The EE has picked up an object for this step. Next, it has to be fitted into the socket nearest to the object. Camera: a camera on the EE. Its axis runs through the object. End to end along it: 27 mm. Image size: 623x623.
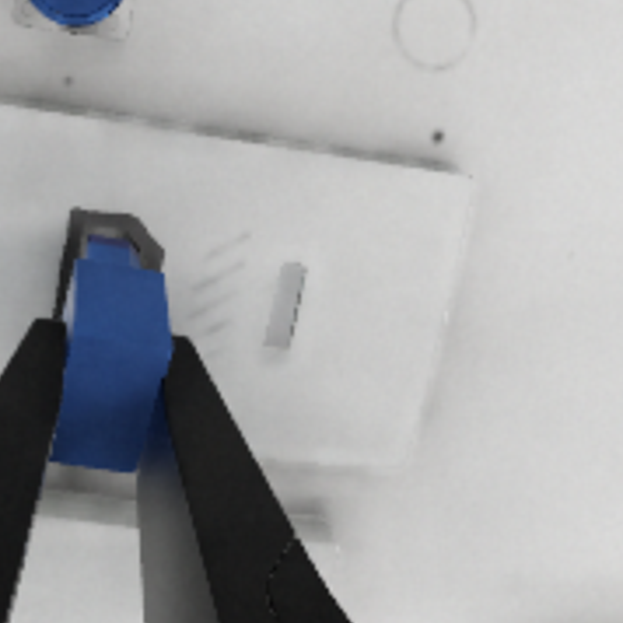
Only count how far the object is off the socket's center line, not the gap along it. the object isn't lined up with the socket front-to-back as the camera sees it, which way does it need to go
back, away from the camera

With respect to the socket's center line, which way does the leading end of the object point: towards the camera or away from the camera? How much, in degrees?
Towards, 17 deg

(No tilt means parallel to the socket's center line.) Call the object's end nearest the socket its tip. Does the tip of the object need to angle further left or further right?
Further left

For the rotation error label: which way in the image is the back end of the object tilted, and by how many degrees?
Left, 2°

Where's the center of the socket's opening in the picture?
[107, 288]

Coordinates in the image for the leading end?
[103, 286]

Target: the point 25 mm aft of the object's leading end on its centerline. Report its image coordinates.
[105, 398]

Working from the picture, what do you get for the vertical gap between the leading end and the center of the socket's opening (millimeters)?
3.6 mm

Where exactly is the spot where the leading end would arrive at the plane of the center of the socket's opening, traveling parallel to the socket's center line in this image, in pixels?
[103, 279]
